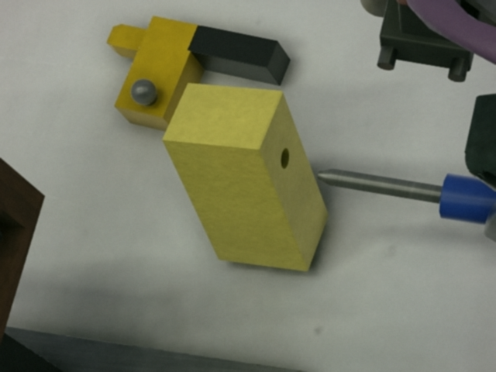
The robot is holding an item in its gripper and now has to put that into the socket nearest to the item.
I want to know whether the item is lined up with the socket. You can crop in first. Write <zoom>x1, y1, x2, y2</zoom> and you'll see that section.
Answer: <zoom>240, 80, 440, 280</zoom>
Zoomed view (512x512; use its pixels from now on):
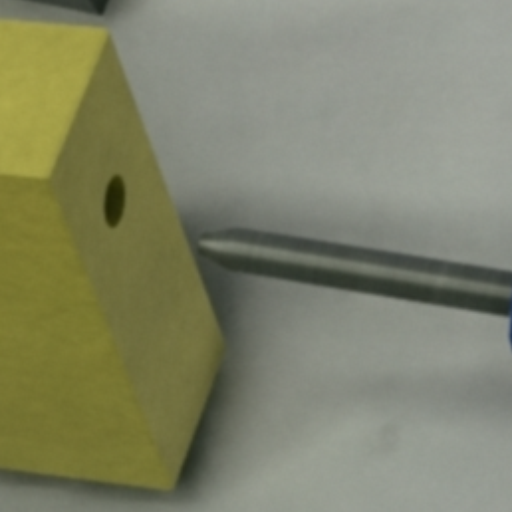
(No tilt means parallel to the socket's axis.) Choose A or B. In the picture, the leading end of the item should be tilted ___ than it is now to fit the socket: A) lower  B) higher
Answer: A
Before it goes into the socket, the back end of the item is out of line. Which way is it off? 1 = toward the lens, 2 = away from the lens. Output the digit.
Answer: 2
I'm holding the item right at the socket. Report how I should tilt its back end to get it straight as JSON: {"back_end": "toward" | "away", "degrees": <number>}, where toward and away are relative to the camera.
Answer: {"back_end": "toward", "degrees": 8}
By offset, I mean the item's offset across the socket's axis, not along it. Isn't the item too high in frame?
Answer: No
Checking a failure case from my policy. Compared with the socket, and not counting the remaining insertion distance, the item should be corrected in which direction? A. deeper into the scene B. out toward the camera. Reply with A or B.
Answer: A
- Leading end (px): x=198, y=243
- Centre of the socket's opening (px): x=114, y=201
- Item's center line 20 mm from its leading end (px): x=346, y=267
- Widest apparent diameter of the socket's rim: 54 px
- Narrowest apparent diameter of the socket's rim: 21 px
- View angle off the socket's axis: 68 degrees
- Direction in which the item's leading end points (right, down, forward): [-0.95, -0.16, 0.27]
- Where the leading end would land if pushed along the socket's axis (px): x=104, y=233
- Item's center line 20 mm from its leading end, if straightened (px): x=341, y=258
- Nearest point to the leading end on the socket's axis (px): x=209, y=210
